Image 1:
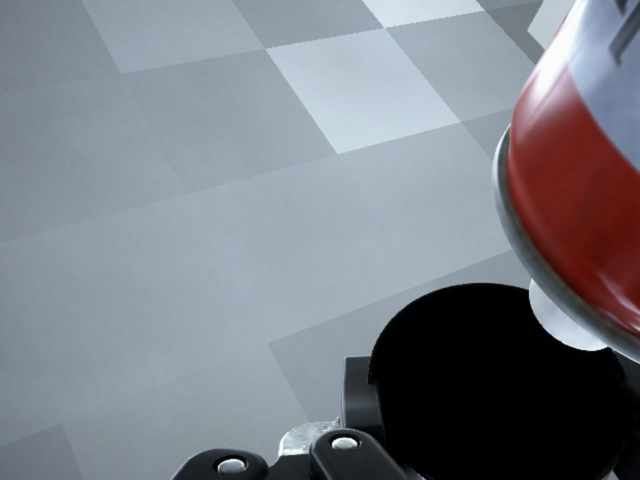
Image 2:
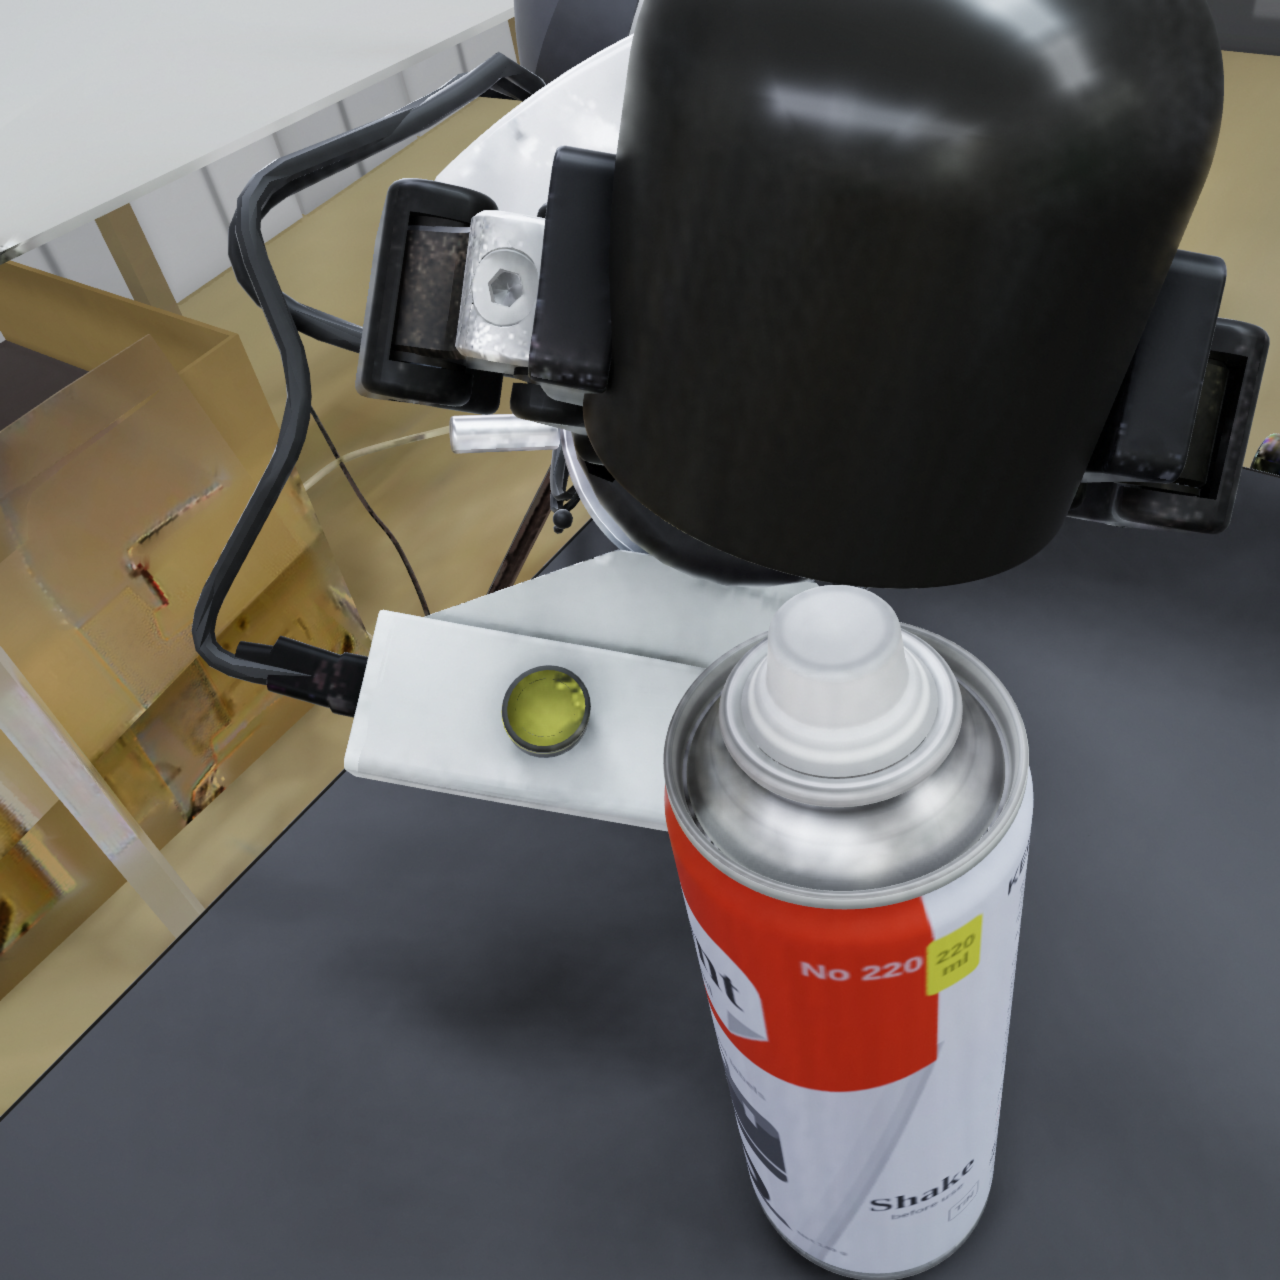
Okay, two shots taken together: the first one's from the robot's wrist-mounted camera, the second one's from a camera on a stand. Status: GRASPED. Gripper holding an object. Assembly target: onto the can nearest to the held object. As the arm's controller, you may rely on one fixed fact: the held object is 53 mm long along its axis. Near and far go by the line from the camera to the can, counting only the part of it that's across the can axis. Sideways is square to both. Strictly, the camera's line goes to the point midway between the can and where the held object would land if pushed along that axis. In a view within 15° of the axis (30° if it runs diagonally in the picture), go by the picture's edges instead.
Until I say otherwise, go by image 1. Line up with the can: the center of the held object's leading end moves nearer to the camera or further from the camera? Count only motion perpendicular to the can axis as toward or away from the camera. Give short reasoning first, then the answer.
Image 1: leading end at (496, 381), can at (573, 308)
Image 2: leading end at (826, 434), can at (834, 627)
Let g be the gap along the axis, d the offset away from image 1's camera, and s the offset to the right in image 1
s ≈ -0.7 mm
In image 1 it looks 21.1 mm out along the axis: 0.71 g - 0.71 d = 21.1
In image 2 it looks 0.5 mm across the axis (right is positive): 0.68 d + 0.73 s = 0.5
Solving: g = 31.2 mm, d = 1.5 mm
Final answer: Nearer
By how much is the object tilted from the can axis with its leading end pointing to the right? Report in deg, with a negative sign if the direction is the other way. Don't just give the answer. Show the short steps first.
Leading end at (496, 381)
30 mm back along its center line: (479, 450)
If it were straight, that would be at (443, 435)
The difference has a component of 36.5 px to the right
At about 4.48 px/mm, that's 36.5 / 4.48 = 8.1 mm
Its tail end leans asin(8.1 / 30) = 16° that way, so its leading end points to the left
Final answer: -16
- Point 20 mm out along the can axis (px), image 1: (520, 362)
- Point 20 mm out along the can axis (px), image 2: (826, 506)
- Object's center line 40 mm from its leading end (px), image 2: (930, 44)
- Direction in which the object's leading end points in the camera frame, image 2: [-0.13, 0.75, 0.65]
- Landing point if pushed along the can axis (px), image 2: (838, 635)
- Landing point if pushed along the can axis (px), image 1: (574, 301)
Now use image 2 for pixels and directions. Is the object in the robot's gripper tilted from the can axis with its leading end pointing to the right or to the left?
Left
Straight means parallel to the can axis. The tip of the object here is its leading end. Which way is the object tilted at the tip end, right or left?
Left
